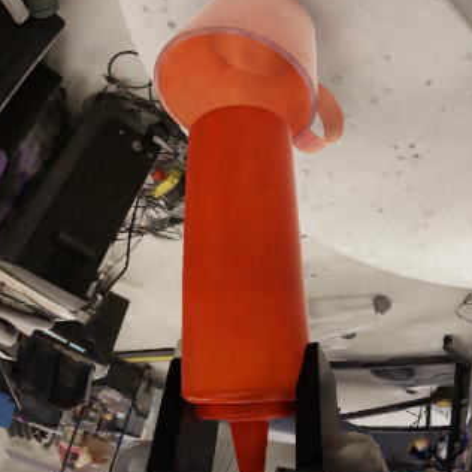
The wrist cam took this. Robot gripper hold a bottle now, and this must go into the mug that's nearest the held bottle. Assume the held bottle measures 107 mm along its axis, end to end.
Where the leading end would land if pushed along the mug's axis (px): (246, 112)
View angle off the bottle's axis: 55°
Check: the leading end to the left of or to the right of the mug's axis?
Right
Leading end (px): (239, 130)
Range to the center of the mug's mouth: 15.5 cm
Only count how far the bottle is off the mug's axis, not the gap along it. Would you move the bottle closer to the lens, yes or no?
Yes
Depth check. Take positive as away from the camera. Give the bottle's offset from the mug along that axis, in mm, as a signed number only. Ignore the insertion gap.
+4
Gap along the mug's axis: 9 mm
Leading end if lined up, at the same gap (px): (224, 116)
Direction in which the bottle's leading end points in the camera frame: [-0.06, -0.84, 0.53]
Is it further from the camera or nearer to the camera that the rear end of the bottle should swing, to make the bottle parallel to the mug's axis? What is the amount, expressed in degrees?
Nearer, 3°
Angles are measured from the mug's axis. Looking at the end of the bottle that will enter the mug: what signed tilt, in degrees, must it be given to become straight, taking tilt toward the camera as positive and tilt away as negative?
-3°
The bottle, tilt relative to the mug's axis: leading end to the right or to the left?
Left
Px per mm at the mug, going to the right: 3.0
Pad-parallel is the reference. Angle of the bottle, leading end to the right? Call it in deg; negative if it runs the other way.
3
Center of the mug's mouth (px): (232, 98)
